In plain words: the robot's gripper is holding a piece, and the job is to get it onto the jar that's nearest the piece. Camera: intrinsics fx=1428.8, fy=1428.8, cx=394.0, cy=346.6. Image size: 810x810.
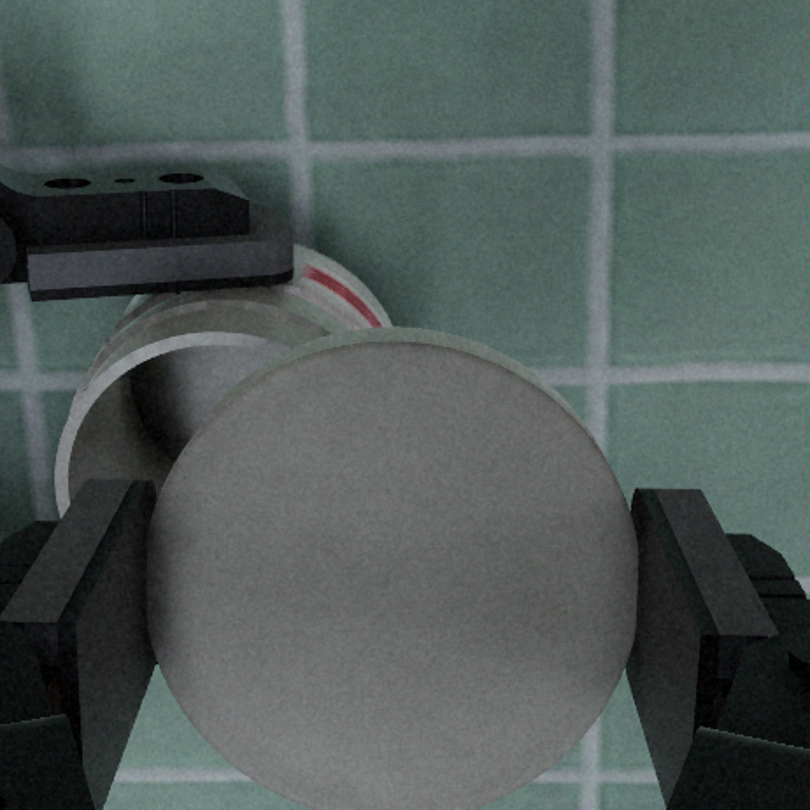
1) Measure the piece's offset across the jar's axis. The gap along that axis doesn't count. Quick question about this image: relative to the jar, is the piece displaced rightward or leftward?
It's displaced rightward.
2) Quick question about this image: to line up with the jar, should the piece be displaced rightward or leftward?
It should be displaced leftward.
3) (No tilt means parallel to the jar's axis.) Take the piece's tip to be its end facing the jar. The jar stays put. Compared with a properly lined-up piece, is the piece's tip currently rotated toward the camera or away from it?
The tip is rotated 11° away from the camera.
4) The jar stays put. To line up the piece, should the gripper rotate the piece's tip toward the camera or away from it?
Rotate the tip 11° toward the camera.
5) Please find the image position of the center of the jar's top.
(223, 491)
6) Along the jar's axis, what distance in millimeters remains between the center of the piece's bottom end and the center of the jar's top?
30.8 mm
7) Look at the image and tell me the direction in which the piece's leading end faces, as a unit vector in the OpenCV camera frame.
[0.01, -0.15, 0.99]
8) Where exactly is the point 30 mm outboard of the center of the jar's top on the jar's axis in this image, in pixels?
(188, 601)
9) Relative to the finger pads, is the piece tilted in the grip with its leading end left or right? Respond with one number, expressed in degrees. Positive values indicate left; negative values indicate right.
0
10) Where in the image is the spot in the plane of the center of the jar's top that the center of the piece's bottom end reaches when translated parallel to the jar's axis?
(398, 450)
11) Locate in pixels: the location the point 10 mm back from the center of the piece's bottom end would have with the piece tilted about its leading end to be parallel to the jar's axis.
(390, 601)
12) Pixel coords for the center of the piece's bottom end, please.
(392, 558)
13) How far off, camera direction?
10.7 mm too close to the camera.
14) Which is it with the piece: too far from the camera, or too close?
Too close to the camera, 10.7 mm.
